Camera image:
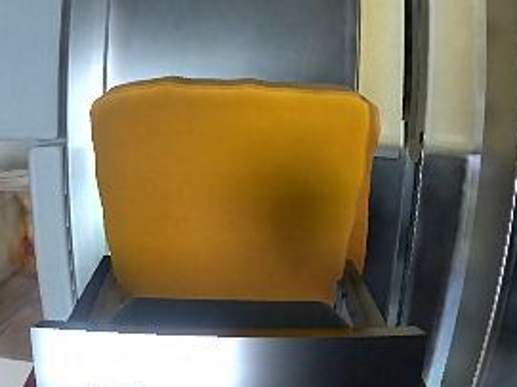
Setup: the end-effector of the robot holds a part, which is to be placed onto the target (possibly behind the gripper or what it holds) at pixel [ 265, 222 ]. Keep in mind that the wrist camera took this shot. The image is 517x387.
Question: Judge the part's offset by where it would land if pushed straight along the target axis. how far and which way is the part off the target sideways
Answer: 12.5 mm left
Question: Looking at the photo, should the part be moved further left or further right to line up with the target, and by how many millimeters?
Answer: Further right, 12.5 mm
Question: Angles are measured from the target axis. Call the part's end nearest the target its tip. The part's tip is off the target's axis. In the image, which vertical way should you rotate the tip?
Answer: Down
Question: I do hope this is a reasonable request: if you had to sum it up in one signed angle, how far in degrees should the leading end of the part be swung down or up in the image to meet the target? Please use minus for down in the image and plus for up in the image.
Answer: -15°
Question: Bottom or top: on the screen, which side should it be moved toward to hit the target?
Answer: bottom
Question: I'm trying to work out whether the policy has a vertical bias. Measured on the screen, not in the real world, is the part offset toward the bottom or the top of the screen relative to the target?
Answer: Top
